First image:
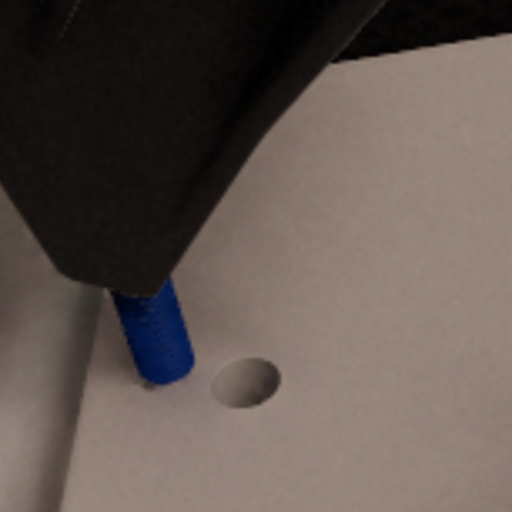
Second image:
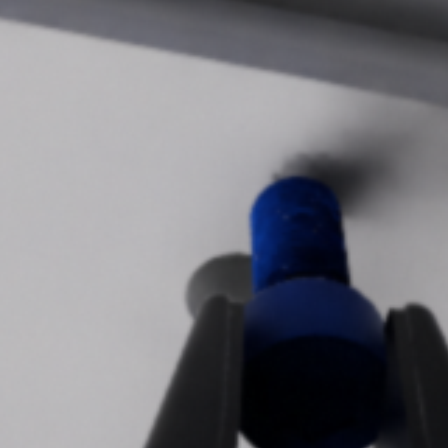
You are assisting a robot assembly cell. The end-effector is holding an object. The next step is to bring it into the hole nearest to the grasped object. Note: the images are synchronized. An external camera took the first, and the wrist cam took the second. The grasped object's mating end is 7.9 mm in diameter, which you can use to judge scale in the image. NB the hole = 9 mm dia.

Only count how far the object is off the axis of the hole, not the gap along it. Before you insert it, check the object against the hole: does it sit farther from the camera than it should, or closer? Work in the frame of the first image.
Farther
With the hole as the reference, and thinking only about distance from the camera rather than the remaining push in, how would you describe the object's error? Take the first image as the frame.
Further from the camera than the target
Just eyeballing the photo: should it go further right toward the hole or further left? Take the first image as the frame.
It should go further right.
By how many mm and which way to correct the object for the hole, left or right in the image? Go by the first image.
9.4 mm right
